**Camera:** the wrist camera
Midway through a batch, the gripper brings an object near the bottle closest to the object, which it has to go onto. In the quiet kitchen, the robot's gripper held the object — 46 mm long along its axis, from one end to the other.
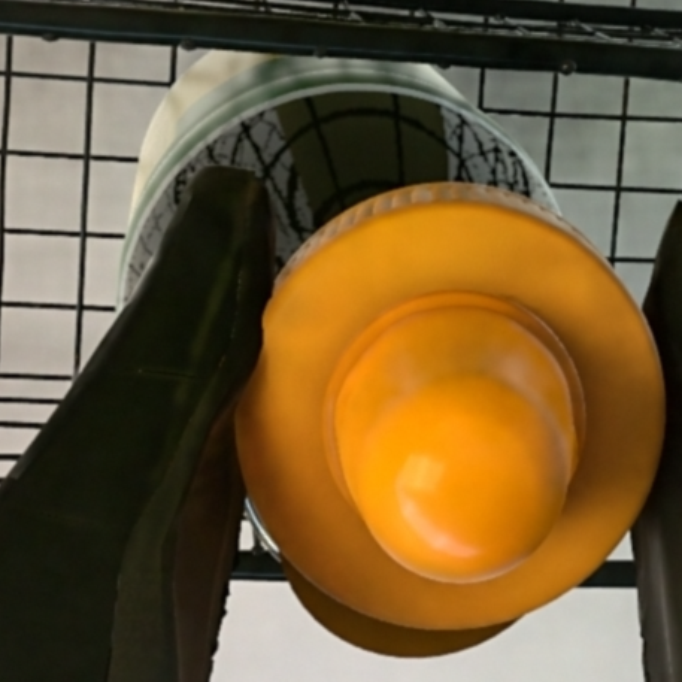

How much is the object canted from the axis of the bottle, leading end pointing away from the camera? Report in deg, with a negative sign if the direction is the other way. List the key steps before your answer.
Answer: If it were straight, the object would be seen about 20° from end-on
It's seen about 8° from end-on
Its rear end leans 20 - 8 = 12° nearer to the camera, so its leading end points further from the camera
=> 12

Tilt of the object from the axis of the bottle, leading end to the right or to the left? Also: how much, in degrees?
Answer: right, 3°

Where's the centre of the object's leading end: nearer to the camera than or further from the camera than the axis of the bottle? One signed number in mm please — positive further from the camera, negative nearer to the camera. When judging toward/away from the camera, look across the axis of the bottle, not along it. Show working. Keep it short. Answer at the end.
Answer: Leading end at (448, 380), bottle at (429, 516)
Gap along the axis ≈ 5.4 mm
Pushed straight on, it lands at (439, 360)
Its miss has a component of 139.6 px nearer to the camera
Scale that way ≈ 11.21 px/mm
Offset = 139.6 / 11.21 = 12.5 mm
=> -12.5

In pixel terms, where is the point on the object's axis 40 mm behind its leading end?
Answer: (466, 477)

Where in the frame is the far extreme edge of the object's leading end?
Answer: (521, 563)

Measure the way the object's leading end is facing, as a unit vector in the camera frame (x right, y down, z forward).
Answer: [-0.14, 0.02, 0.99]

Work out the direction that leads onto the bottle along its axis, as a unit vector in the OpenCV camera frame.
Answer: [-0.25, -0.16, 0.96]

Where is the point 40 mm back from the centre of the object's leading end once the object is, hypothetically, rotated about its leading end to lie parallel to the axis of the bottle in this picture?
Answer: (549, 591)
